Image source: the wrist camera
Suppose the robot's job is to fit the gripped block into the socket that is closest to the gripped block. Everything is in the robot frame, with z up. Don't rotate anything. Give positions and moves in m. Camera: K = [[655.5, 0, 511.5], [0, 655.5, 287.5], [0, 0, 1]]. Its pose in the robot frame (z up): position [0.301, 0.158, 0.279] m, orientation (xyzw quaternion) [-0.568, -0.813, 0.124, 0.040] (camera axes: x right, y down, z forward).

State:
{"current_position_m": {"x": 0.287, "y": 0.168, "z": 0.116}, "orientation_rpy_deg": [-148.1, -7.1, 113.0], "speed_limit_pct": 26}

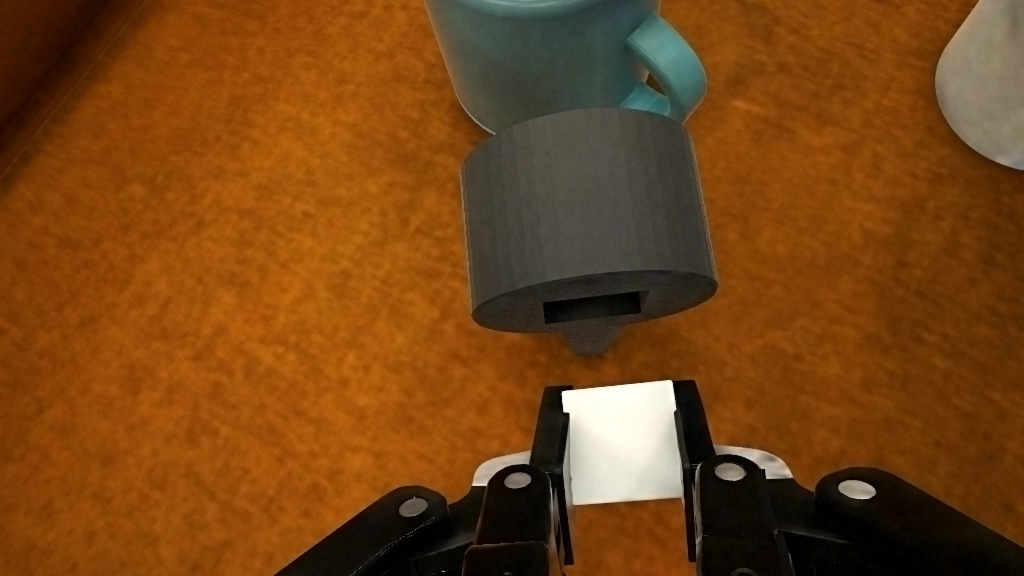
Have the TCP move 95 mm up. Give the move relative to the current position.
{"x": 0.000, "y": 0.000, "z": 0.095}

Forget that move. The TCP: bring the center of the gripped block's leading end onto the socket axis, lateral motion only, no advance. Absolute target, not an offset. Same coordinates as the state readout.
{"x": 0.289, "y": 0.165, "z": 0.118}
